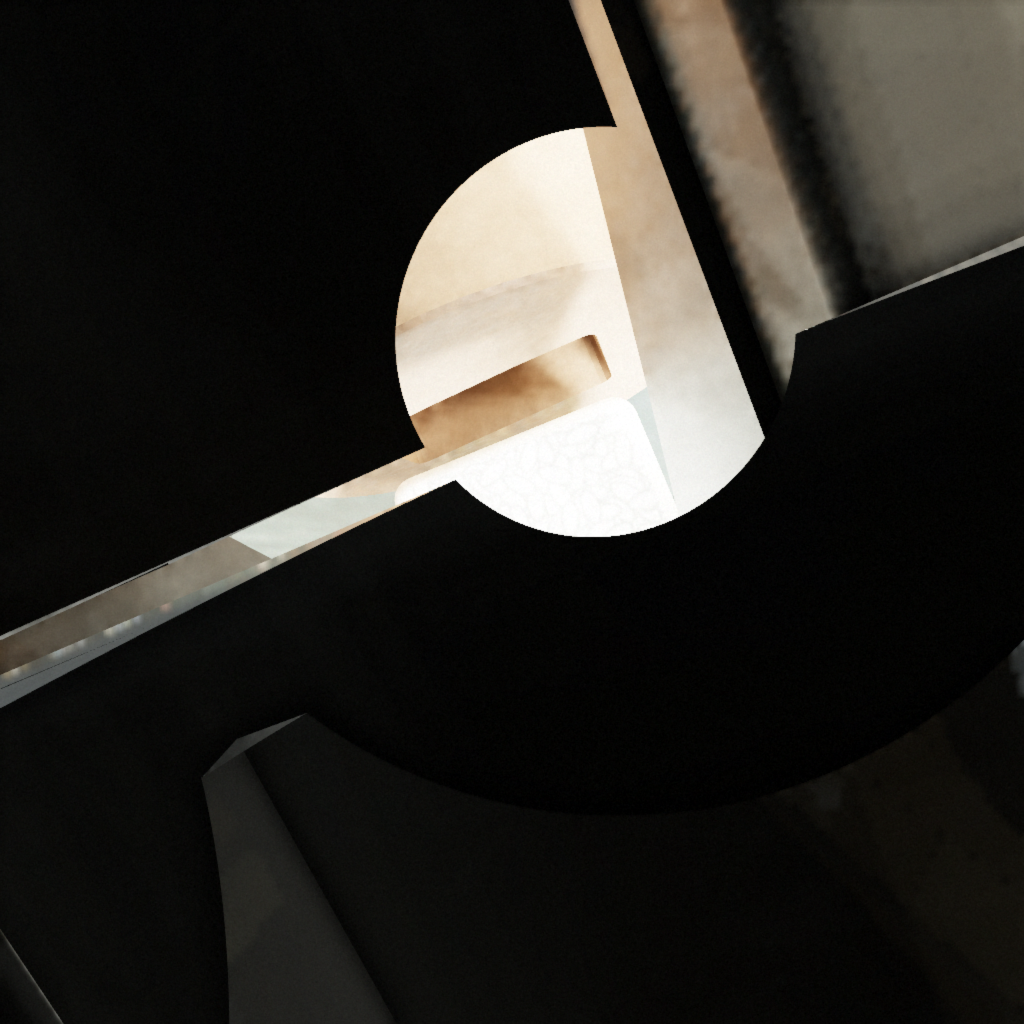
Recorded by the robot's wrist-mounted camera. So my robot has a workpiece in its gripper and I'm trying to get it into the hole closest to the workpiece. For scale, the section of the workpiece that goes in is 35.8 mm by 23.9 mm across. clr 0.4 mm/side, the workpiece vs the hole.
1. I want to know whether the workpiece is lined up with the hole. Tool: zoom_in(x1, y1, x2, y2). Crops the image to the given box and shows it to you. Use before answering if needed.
zoom_in(270, 200, 760, 690)
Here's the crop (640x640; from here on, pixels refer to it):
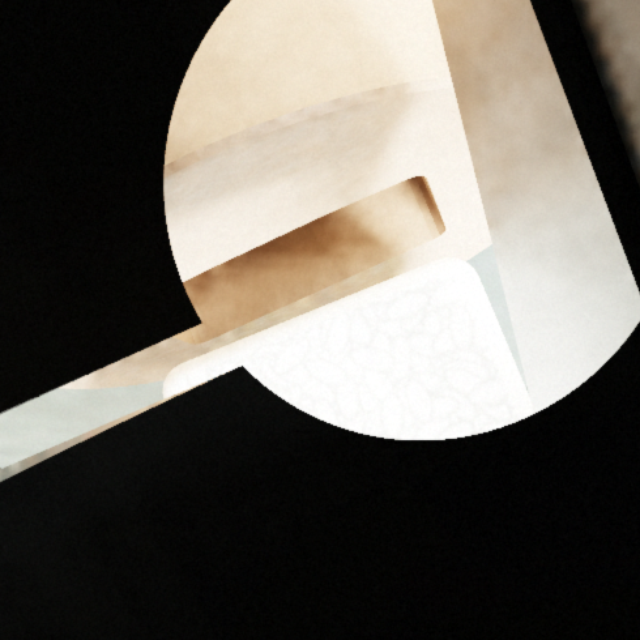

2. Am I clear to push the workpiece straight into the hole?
Not yet. Turn the workpiece 6.2 deg counterclockwise, as seen from its back end. Then guide it straight in.

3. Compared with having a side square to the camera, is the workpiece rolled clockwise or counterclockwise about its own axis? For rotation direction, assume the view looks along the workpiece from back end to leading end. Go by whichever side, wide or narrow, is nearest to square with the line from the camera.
Counterclockwise

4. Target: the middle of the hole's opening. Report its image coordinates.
[293, 270]

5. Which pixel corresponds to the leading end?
[319, 330]

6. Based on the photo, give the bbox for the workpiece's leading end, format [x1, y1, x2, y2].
[153, 243, 459, 397]

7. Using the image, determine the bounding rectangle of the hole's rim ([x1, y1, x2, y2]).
[112, 168, 447, 346]

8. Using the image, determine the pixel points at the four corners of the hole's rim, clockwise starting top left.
[112, 314], [423, 168], [447, 232], [196, 346]

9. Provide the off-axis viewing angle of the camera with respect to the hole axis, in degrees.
72.2 deg

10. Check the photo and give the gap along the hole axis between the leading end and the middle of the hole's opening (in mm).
8 mm

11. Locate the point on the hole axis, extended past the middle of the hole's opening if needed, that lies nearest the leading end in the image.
[317, 331]

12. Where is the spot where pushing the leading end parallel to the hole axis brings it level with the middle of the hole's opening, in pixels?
[295, 268]
